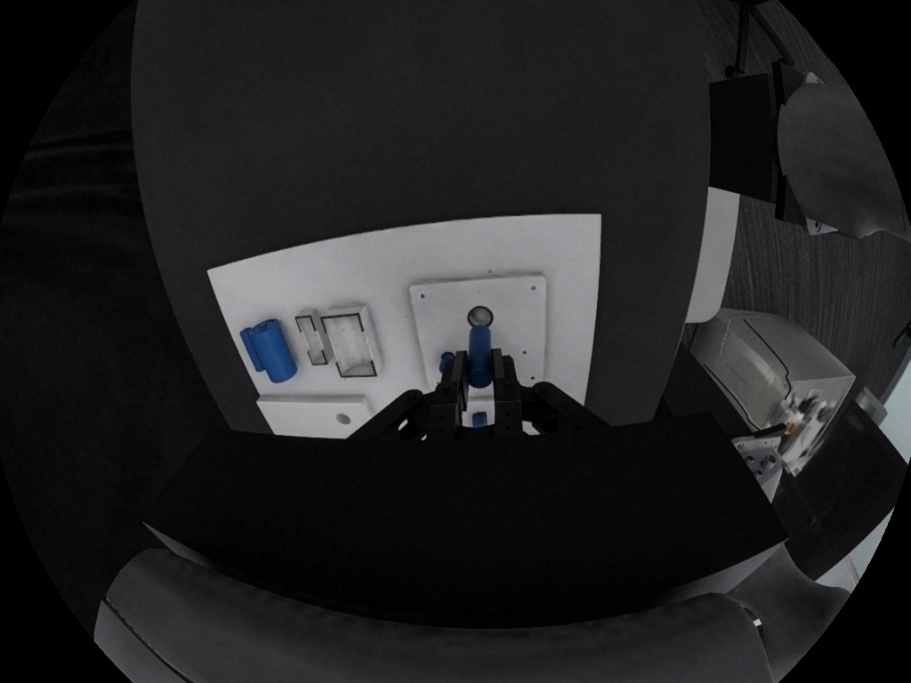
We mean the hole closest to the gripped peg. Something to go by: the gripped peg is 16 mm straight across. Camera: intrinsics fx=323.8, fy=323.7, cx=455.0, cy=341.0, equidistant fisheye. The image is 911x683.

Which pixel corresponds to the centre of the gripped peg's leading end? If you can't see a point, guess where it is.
(480, 333)
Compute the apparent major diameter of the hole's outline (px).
20 px
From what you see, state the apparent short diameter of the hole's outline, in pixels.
18 px
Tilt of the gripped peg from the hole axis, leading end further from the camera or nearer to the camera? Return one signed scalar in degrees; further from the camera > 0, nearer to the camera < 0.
-4
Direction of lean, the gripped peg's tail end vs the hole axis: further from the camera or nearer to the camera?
Further
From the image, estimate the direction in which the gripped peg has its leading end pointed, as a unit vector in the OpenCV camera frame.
[0.07, -0.58, 0.81]
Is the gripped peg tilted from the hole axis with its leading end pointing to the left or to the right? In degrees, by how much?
0 deg
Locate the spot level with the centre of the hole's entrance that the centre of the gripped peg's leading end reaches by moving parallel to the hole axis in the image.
(480, 312)
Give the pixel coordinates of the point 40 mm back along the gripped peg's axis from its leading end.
(479, 369)
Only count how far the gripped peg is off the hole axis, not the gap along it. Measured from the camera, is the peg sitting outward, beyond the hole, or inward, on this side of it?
Inward
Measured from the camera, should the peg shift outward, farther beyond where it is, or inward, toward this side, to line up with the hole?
Outward
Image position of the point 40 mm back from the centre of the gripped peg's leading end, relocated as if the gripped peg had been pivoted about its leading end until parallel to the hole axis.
(479, 365)
